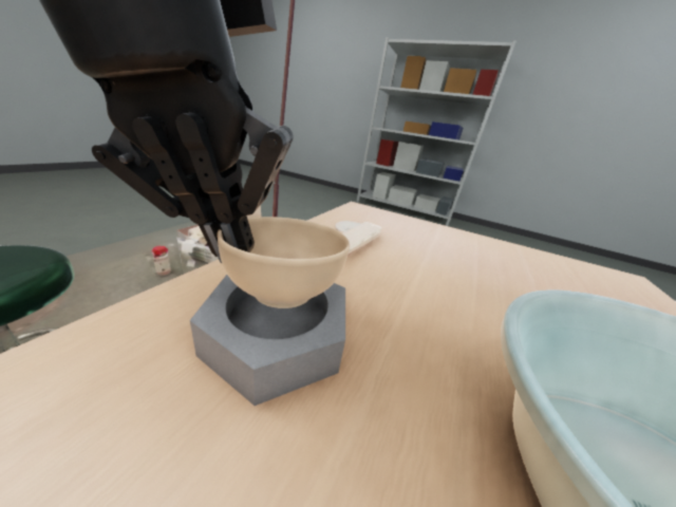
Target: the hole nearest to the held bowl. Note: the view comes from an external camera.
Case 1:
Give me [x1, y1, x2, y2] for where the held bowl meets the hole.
[180, 220, 390, 430]
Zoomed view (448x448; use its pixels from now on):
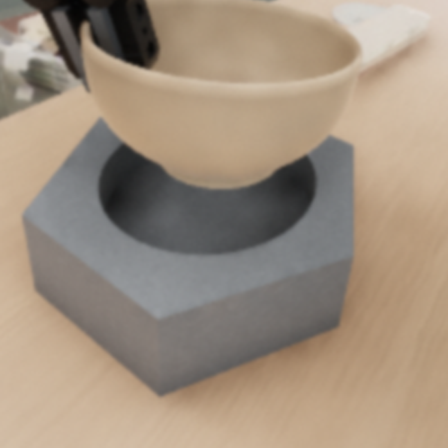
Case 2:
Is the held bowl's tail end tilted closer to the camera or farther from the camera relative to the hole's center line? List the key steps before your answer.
Lower end at (220, 154)
50 mm back along its center line: (229, 37)
If it were straight, that would be at (226, 42)
The difference has a component of 5.8 px farther from the camera
At about 1.15 px/mm, that's 5.8 / 1.15 = 5.0 mm
Its tail end leans asin(5.0 / 50) = 6° that way, so its lower end points closer to the camera
So: Farther
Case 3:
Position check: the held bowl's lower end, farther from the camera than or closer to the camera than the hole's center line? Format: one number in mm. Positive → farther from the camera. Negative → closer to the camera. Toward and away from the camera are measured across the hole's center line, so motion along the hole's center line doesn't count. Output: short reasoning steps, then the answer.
Lower end at (220, 154), hole at (212, 173)
Gap along the axis ≈ 2.6 mm
Pushed straight in, it lands at (220, 159)
Its miss has a component of 14.7 px farther from the camera
Scale that way ≈ 1.58 px/mm
Offset = 14.7 / 1.58 = 9.3 mm
So: 9.3
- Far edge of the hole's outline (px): (215, 116)
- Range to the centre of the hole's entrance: 21.6 cm
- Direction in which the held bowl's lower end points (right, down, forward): [-0.15, 0.92, 0.36]
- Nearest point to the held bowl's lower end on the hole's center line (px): (212, 168)
